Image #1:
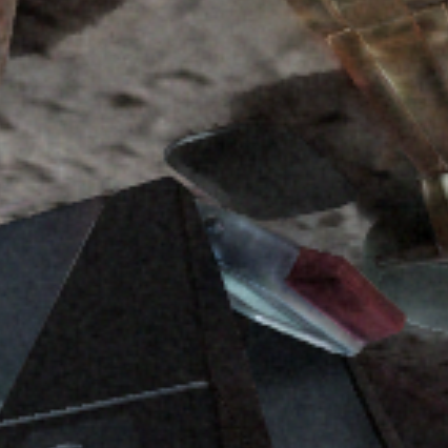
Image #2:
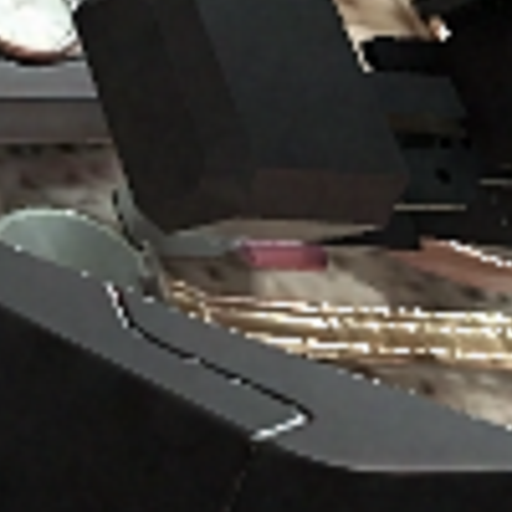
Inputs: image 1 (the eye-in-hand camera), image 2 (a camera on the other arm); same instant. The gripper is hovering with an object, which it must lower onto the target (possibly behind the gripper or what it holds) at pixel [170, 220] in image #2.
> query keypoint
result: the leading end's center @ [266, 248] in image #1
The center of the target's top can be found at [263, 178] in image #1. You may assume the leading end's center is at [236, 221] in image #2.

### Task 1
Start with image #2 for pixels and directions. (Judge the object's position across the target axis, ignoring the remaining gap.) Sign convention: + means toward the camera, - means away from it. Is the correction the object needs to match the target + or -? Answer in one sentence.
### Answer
The correction is +.

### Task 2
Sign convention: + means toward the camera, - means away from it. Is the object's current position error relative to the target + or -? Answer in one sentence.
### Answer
The error is -.

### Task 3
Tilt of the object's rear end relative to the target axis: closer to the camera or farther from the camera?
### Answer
farther

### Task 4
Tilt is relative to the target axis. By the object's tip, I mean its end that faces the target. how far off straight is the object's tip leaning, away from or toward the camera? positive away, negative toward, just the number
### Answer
-12.6°
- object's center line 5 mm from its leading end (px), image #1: [250, 280]
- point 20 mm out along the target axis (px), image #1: [258, 302]
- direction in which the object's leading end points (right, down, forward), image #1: [0.45, -0.87, 0.20]
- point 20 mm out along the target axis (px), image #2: [223, 200]
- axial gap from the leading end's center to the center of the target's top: 14.8 mm
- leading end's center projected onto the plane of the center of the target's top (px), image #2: [197, 235]
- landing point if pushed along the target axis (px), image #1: [269, 154]
